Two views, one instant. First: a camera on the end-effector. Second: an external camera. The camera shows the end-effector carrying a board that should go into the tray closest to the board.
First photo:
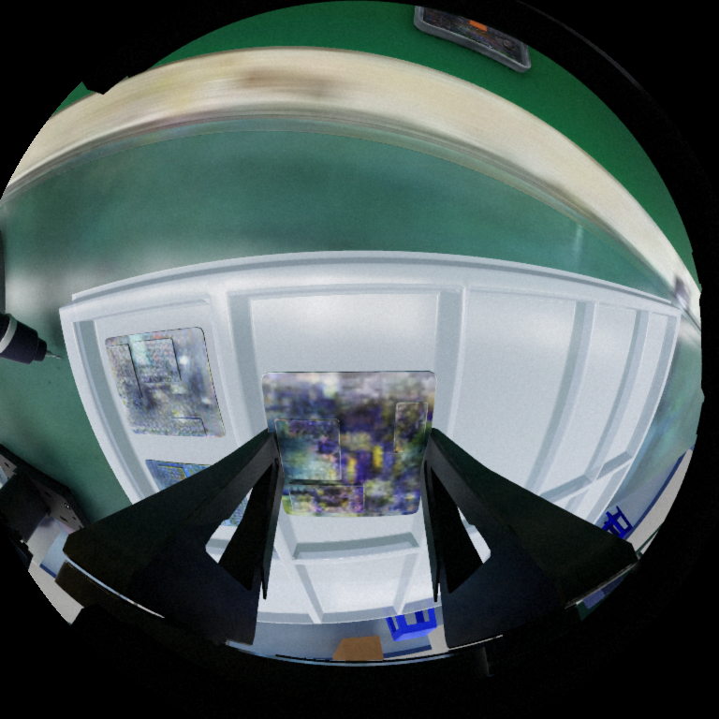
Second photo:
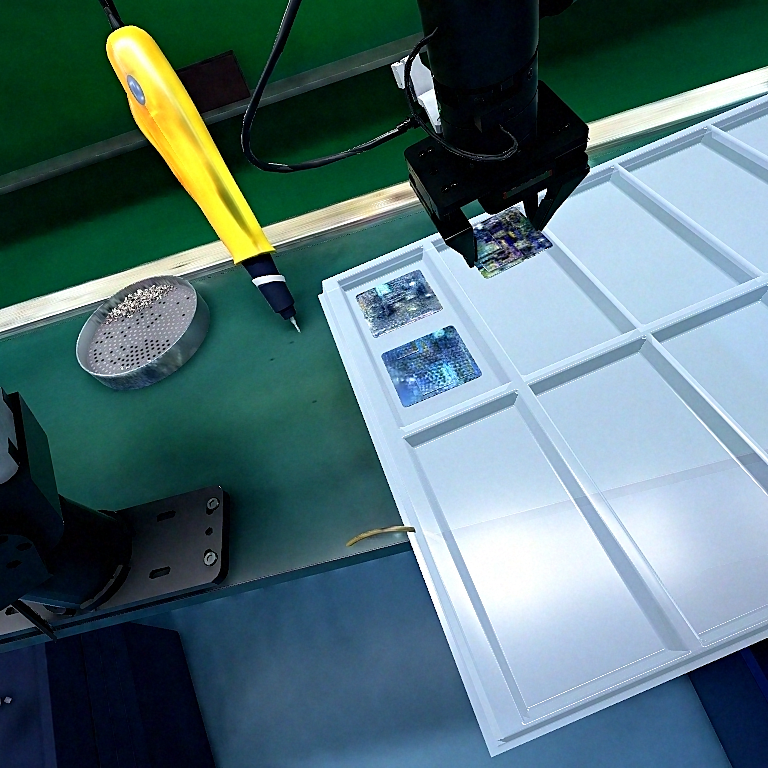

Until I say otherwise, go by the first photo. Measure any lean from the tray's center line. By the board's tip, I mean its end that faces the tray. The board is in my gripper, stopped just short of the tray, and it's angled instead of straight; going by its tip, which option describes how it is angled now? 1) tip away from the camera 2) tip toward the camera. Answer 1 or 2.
1
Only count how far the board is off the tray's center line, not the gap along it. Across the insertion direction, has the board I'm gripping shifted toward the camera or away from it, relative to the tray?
It has shifted toward the camera.
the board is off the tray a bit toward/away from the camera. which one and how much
toward, 28 mm
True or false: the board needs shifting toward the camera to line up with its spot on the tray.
False
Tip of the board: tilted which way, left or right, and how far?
5° to the right
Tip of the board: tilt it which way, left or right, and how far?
5° to the left
